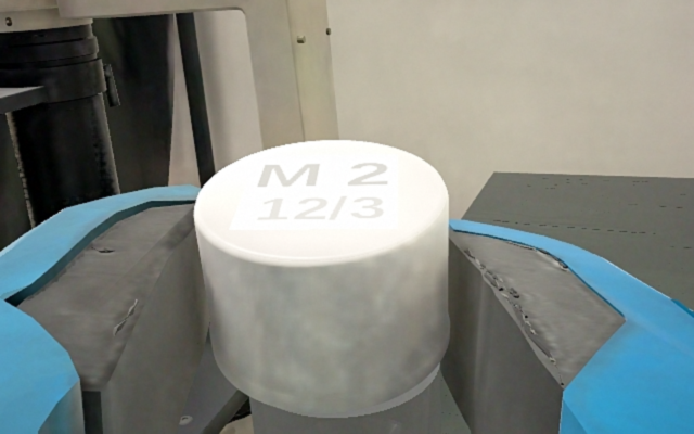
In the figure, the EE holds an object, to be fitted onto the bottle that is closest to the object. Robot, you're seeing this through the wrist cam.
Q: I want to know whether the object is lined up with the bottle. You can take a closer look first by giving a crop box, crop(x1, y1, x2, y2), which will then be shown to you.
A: crop(150, 34, 550, 434)
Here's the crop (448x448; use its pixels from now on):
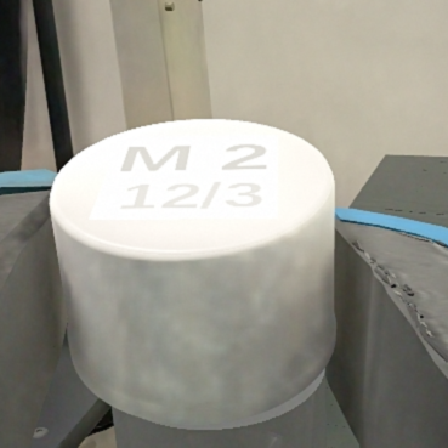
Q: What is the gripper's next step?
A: Tilt the object's upper end 11.1 degrees farther from the camera, pivoting on its bottom. Shift the object 1.6 mm right and 1.9 mm farther from the camera. Then slide it straight on.
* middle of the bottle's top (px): (216, 365)
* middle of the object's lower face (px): (203, 326)
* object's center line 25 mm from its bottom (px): (192, 186)
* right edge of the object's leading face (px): (334, 315)
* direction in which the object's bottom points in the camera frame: [0.05, 0.86, 0.51]
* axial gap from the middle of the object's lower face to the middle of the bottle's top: 8.2 mm
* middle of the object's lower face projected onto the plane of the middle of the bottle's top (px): (206, 372)
